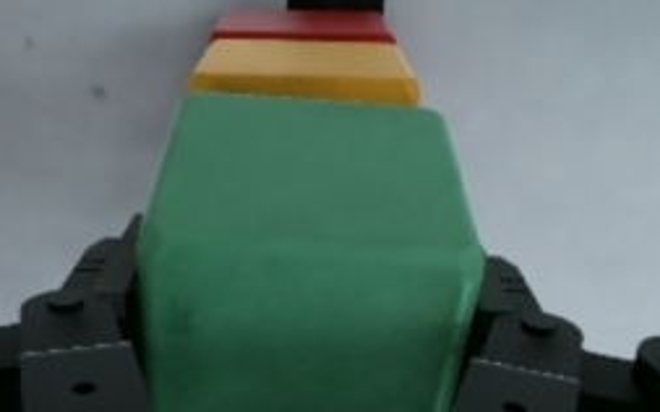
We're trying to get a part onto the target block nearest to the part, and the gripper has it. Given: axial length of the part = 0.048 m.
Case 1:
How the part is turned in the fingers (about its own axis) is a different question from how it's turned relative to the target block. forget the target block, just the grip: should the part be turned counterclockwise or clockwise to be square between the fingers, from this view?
counterclockwise
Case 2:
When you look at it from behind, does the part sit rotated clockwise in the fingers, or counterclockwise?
clockwise
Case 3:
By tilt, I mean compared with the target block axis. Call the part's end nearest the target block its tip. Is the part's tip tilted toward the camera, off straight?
Yes.
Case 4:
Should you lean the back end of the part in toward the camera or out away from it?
toward
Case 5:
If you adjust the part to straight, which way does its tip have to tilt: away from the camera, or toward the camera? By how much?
Away from the camera, 12 degrees
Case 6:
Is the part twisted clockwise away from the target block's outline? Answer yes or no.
Yes
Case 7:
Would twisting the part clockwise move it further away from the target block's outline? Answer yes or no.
Yes
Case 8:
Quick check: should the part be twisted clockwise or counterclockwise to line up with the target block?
counterclockwise
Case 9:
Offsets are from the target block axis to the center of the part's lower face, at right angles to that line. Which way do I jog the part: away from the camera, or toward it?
away
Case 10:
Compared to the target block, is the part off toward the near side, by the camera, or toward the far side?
Toward the near side, 2.0 mm.
